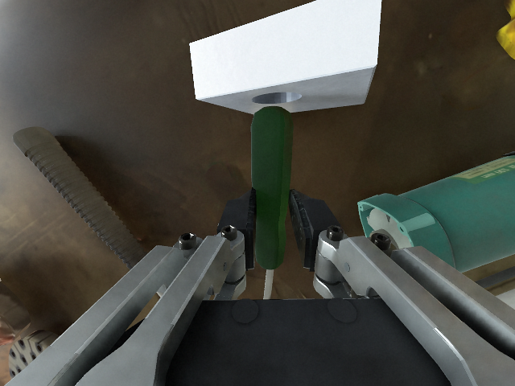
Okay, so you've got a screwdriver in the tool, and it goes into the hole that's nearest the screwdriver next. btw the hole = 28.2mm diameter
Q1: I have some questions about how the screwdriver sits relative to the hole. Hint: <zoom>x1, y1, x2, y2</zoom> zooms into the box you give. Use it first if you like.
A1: <zoom>180, 50, 400, 270</zoom>
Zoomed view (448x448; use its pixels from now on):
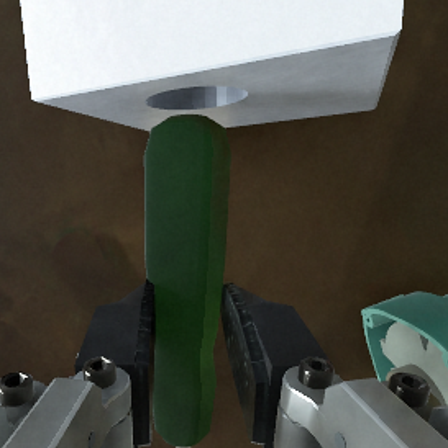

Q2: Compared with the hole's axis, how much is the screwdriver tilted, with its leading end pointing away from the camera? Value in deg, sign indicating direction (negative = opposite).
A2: 3

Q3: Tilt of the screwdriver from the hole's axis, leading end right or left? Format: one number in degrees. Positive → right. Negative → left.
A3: 4

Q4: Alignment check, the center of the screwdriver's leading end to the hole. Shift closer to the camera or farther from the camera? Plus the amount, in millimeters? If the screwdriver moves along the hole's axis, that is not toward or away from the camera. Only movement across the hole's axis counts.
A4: 0.5 mm closer

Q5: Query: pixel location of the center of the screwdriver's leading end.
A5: (189, 118)

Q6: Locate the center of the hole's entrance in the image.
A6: (195, 99)

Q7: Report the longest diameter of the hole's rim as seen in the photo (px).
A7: 104

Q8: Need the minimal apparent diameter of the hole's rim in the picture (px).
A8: 23

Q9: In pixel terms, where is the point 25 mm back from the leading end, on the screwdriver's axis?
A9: (185, 209)

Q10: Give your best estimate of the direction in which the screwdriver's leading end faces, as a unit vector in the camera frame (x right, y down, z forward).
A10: [0.03, -0.98, -0.18]

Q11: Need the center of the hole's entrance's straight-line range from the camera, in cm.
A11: 12.7 cm

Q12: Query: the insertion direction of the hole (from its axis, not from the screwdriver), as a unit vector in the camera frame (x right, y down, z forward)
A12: [-0.05, -0.97, -0.23]

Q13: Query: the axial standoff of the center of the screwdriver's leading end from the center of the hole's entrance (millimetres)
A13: 4.8

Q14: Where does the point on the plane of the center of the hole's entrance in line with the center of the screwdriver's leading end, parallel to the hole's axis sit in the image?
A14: (188, 100)

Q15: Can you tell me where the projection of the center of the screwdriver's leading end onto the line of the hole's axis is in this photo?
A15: (196, 117)

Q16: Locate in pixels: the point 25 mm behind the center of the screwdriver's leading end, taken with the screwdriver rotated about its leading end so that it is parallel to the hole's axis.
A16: (192, 208)
